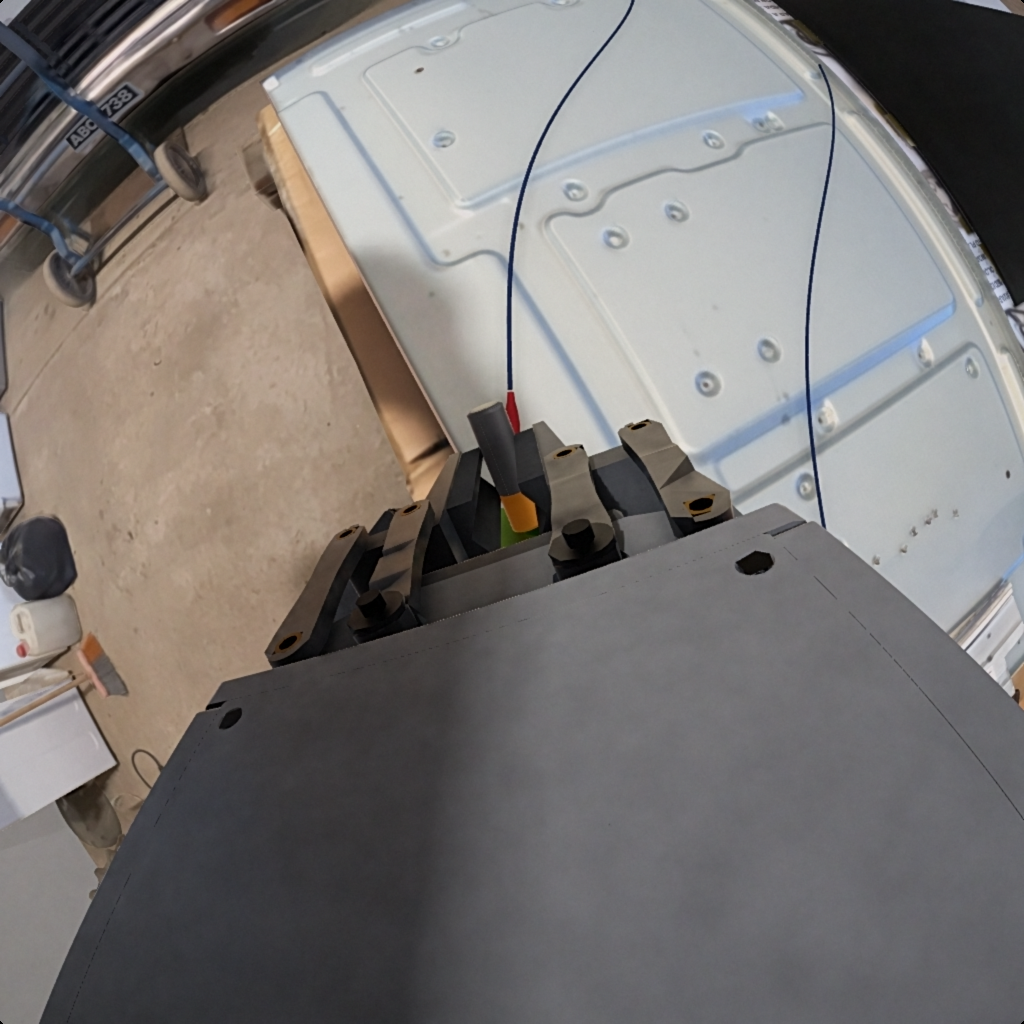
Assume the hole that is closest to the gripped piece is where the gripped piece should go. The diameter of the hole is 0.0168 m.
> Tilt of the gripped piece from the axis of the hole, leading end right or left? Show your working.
Leading end at [531, 526]
50 mm back along its center line: [483, 407]
If it were straight, that would be at [491, 410]
The difference has a component of 6.3 px left
At about 2.84 px/mm, that's 6.3 / 2.84 = 2.2 mm
Its tail end leans asin(2.2 / 50) = 3° that way, so its leading end points right
So: Right
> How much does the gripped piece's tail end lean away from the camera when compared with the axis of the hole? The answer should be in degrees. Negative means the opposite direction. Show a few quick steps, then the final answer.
If it were straight, the gripped piece would be seen about 57° from end-on
It's seen about 67° from end-on
Its tail end leans 67 - 57 = 10° away from the camera, so its leading end points towards the camera
So: 10
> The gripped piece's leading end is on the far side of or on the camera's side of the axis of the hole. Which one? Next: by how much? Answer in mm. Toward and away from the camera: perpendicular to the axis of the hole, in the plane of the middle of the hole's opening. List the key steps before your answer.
Leading end at [531, 526], hole at [541, 522]
Gap along the axis ≈ 1.1 mm
Pushed straight in, it lands at [531, 529]
Its miss has a component of 3.1 px towards the camera
Scale that way ≈ 1.37 px/mm
Offset = 3.1 / 1.37 = 2.3 mm
So: Camera's side, 2.3 mm
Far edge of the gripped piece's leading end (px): [529, 520]
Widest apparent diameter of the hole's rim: 43 px
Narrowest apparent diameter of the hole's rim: 23 px
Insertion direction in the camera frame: [0.29, 0.81, 0.50]
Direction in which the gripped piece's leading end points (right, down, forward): [0.35, 0.87, 0.36]
